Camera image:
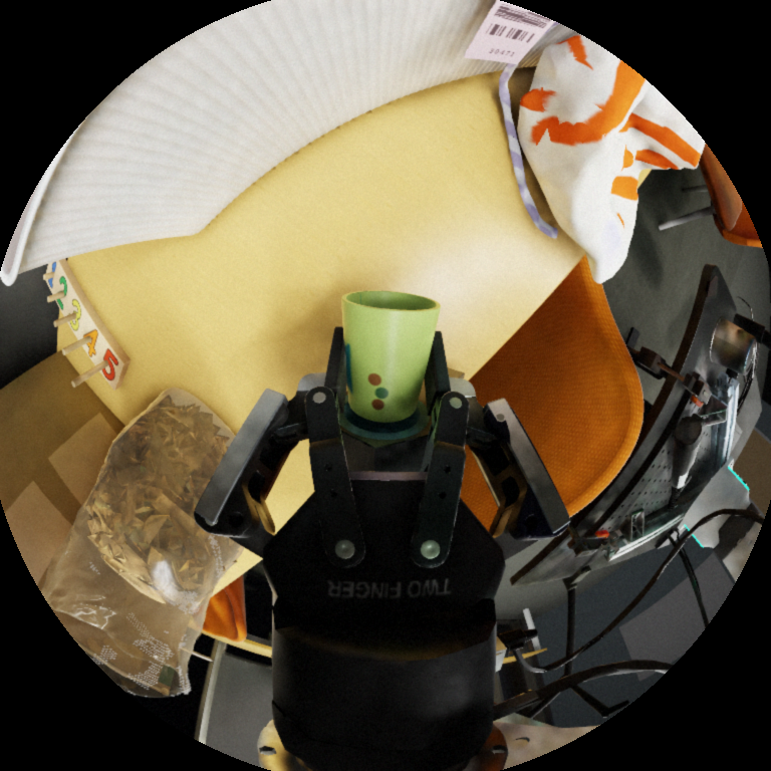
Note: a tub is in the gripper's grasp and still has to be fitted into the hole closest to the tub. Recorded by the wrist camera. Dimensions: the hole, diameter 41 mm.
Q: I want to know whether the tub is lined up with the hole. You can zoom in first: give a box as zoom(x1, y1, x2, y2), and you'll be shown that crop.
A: zoom(240, 270, 490, 520)
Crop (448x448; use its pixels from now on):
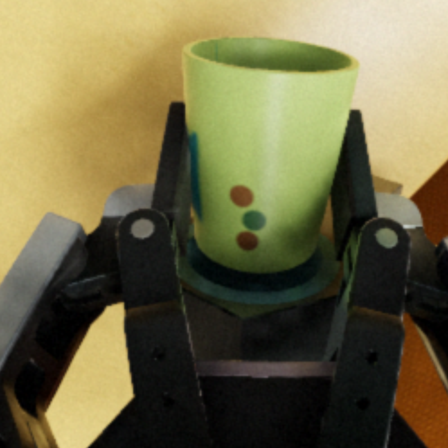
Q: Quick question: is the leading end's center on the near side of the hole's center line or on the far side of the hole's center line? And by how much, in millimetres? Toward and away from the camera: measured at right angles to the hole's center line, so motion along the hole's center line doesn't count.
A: far side, 2.0 mm
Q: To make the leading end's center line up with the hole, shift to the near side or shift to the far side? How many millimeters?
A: near side, 2.0 mm
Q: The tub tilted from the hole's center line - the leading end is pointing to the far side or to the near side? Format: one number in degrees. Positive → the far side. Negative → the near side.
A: 3
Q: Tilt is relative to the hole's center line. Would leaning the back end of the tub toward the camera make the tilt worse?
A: Yes
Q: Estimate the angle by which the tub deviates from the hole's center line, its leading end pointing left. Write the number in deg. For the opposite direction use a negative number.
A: 0
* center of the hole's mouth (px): [254, 251]
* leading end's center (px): [255, 238]
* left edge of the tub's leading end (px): [195, 233]
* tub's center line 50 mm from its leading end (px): [269, 72]
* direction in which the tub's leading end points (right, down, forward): [-0.07, 0.87, 0.48]
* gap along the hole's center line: 3.5 mm
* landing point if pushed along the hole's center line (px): [255, 248]
